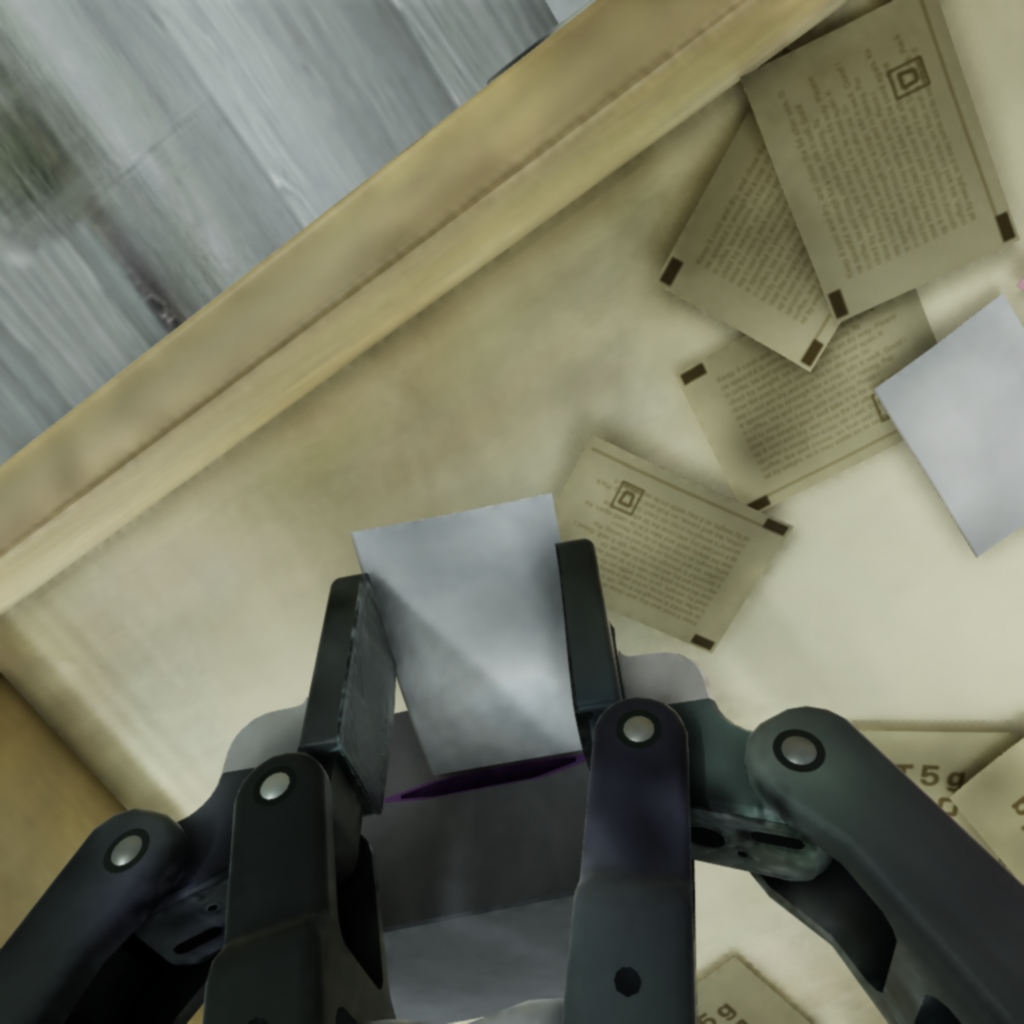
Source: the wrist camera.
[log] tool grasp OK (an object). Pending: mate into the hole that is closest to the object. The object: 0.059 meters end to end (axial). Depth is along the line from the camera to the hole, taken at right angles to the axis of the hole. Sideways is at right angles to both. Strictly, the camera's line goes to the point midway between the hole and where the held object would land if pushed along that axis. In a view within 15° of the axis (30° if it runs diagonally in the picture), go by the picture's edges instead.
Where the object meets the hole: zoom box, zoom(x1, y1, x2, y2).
zoom(280, 490, 780, 990)
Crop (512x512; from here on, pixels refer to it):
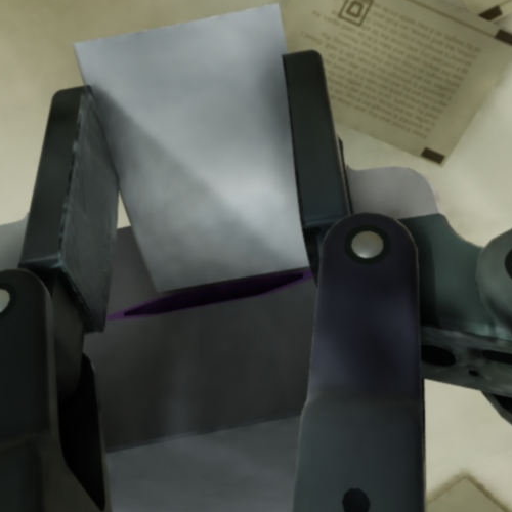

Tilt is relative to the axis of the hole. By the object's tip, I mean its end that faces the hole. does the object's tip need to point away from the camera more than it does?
yes

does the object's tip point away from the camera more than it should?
no

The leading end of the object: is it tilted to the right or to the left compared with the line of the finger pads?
right

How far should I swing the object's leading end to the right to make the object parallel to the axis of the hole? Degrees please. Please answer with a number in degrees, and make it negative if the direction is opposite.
6

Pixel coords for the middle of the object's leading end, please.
(244, 278)

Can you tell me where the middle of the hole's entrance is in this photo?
(212, 295)

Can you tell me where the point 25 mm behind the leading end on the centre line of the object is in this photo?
(214, 179)

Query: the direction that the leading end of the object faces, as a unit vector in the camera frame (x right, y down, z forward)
[0.23, 0.90, 0.36]

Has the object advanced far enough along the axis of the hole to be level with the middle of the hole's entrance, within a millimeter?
yes

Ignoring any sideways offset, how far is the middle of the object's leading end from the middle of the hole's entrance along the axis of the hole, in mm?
1.0 mm

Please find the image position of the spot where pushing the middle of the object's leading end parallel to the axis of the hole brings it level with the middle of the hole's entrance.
(245, 281)

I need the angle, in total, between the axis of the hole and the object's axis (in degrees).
14
